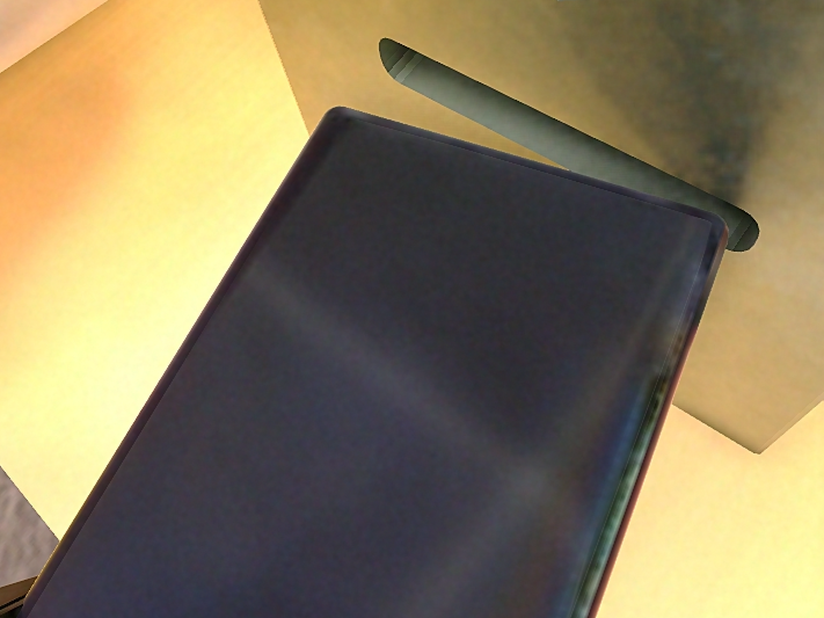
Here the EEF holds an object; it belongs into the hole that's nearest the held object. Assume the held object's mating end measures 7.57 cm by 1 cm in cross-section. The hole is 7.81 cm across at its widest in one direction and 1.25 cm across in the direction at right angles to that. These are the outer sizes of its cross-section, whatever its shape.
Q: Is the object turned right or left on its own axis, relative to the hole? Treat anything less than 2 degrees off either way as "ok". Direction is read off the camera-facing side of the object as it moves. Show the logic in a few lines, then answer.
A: Across its leading end, its midline runs from (337, 111) to (726, 223)
Matched to the hole, that would run from (336, 108) to (725, 225)
So it's rolled about 1° left
So: ok

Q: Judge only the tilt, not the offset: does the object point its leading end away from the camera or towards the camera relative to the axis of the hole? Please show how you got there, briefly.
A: If it were straight, the object would be seen about 61° from end-on
It's seen about 56° from end-on
Its rear end leans 61 - 56 = 5° towards the camera, so its leading end points away from the camera
So: away

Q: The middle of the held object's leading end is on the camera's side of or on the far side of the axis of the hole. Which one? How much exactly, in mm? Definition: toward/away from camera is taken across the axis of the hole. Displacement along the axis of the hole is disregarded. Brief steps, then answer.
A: Leading end at (515, 162), hole at (548, 138)
Gap along the axis ≈ 7.2 mm
Pushed straight in, it lands at (537, 134)
Its miss has a component of 3.8 px away from the camera
Scale that way ≈ 2.99 px/mm
Offset = 3.8 / 2.99 = 1.3 mm
So: 1.3 mm to the far side

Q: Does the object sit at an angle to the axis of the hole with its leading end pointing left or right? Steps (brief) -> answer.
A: Leading end at (515, 162)
50 mm back along its center line: (396, 406)
If it were straight, that would be at (342, 379)
The difference has a component of 58.1 px right
At about 6.23 px/mm, that's 58.1 / 6.23 = 9.3 mm
Its rear end leans asin(9.3 / 50) = 11° that way, so its leading end points left
So: left

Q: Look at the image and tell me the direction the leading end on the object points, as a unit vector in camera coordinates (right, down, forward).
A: [0.44, -0.83, 0.34]

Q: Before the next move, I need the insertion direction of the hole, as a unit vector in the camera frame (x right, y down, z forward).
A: [0.61, -0.75, 0.25]
